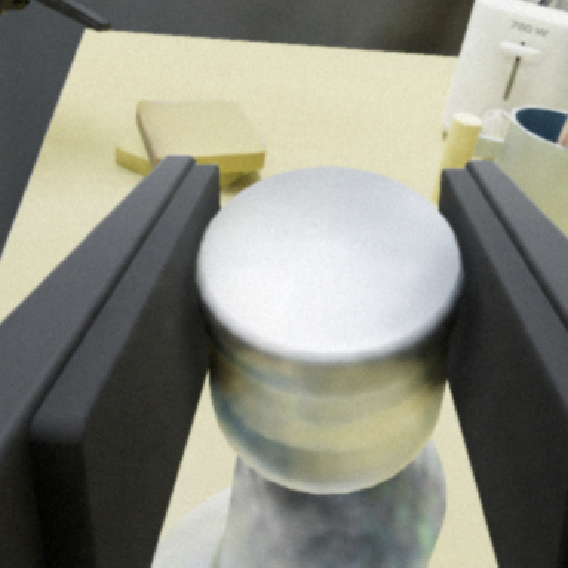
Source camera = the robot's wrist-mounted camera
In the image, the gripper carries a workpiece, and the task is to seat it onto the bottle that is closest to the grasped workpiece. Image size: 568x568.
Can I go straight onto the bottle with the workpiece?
No. Tilt the workpiece's tail end 7 deg to the right and 8 deg away from the viewer, pivoting on its lower end. Shift the workpiece 4.5 mm to the right and 2.9 mm toward the viewer. Then guide it straight on.
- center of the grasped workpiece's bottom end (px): (327, 373)
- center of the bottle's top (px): (342, 464)
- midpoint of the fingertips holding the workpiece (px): (329, 243)

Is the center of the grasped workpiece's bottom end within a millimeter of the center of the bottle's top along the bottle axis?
no
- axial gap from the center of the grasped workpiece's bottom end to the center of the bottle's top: 11.0 mm
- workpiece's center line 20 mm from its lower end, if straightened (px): (356, 244)
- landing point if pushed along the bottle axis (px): (313, 432)
